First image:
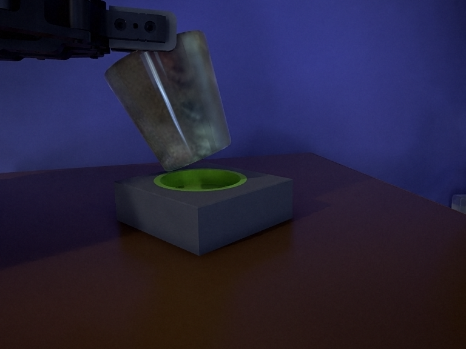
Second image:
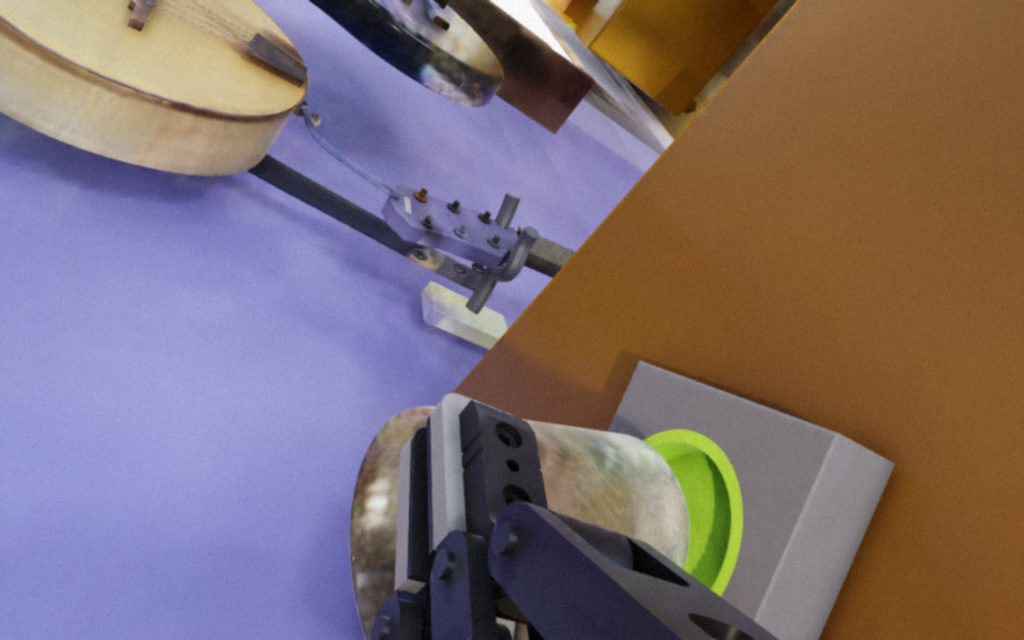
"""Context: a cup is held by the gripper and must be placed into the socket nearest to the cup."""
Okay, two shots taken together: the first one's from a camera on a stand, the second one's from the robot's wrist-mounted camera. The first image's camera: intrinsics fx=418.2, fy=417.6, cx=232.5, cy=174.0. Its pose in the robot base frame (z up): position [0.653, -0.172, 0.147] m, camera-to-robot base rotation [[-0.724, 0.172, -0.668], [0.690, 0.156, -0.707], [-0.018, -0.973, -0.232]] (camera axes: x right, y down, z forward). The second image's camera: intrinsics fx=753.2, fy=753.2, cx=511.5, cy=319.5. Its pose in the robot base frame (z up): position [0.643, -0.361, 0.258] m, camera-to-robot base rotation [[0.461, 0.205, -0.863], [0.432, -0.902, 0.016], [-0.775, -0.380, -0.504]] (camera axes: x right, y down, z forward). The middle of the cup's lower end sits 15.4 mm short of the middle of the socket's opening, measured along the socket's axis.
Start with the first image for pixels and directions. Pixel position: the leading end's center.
(199, 157)

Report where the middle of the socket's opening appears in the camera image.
(200, 178)

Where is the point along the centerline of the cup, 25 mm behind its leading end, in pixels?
(184, 125)

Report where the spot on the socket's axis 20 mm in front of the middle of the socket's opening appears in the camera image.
(199, 151)

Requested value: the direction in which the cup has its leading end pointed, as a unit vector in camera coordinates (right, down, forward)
[0.40, 0.91, 0.13]

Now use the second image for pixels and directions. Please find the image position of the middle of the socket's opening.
(657, 531)

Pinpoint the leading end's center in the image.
(626, 519)

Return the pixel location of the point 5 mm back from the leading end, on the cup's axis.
(615, 521)

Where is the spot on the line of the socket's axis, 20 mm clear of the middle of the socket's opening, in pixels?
(612, 516)

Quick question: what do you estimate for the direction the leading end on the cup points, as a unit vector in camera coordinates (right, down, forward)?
[0.75, 0.01, 0.66]

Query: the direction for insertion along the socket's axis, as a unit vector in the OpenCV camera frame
[0.78, 0.38, 0.50]

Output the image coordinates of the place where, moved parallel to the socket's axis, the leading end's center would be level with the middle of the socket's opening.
(659, 531)

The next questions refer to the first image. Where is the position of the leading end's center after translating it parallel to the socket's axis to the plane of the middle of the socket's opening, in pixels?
(199, 179)

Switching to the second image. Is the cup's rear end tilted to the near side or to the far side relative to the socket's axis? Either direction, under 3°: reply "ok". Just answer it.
Near side

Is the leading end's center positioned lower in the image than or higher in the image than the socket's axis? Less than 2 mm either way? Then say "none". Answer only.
none

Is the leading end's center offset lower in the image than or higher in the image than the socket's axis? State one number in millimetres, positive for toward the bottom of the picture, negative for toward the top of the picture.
-0.5

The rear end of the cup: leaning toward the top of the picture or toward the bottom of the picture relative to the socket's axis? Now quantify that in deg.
21° down

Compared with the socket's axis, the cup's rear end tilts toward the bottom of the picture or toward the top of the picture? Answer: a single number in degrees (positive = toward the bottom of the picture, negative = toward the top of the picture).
+21

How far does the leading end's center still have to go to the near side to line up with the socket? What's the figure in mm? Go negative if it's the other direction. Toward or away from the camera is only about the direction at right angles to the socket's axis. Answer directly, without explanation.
-1.1

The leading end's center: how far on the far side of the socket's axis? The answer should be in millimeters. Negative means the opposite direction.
-1.1

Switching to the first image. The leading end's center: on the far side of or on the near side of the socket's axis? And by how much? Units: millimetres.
1.2 mm to the near side

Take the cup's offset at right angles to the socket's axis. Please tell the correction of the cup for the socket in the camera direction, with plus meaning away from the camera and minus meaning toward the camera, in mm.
+1.2 mm
